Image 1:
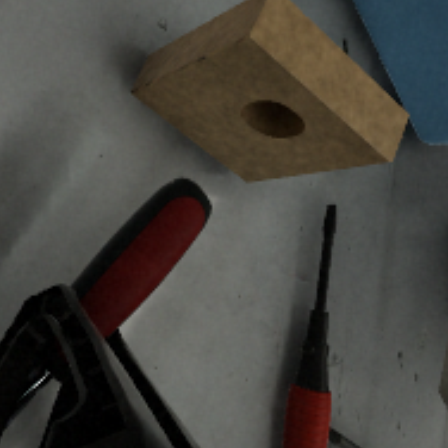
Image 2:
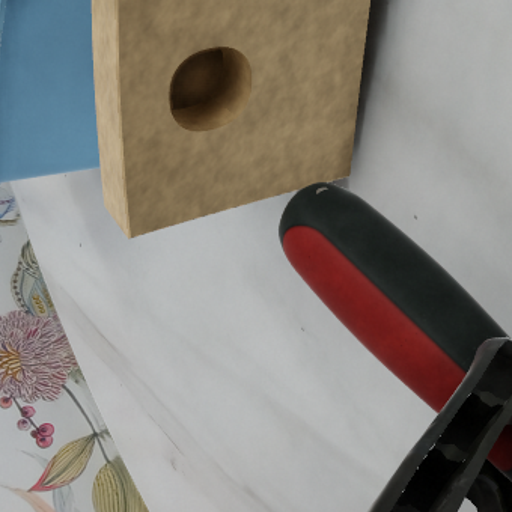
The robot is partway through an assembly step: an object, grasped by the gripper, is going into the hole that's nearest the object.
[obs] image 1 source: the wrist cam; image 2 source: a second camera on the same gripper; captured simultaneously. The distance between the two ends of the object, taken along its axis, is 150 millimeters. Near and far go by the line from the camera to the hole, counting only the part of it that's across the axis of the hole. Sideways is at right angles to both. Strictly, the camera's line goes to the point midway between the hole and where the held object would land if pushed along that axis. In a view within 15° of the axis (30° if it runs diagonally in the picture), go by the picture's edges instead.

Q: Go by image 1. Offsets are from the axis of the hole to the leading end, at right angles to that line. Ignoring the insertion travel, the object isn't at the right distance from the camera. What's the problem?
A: It's too close to the camera.
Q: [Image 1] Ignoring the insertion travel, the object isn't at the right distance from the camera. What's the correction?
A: Move it farther from the camera.
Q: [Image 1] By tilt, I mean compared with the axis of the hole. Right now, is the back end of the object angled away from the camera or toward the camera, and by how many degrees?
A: Toward the camera, 2.3 degrees
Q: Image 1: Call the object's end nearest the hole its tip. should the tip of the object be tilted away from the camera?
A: no
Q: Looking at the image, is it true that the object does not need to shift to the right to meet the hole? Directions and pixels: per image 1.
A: No
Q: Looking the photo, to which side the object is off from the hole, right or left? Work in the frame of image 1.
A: Left
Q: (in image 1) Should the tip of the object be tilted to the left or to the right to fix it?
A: The tip should be tilted to the left.
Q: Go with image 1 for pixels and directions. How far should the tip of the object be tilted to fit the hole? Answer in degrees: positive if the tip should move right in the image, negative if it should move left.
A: -16.5°
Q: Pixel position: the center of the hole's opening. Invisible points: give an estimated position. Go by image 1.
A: (272, 120)
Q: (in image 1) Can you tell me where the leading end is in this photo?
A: (197, 189)
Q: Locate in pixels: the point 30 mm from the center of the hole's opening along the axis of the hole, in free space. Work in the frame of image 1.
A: (237, 200)
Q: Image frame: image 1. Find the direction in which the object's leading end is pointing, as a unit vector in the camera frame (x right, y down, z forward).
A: [0.68, -0.69, 0.24]
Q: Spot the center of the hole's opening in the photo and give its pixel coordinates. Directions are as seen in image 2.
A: (211, 89)
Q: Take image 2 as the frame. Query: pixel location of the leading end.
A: (299, 204)
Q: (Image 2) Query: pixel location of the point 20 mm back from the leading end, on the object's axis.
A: (365, 272)
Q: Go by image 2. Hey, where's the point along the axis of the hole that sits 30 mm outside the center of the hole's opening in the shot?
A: (280, 140)
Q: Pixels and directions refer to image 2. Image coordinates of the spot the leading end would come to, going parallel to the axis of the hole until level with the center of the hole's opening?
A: (221, 139)
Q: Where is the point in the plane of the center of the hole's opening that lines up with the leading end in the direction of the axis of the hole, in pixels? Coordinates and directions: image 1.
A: (238, 99)
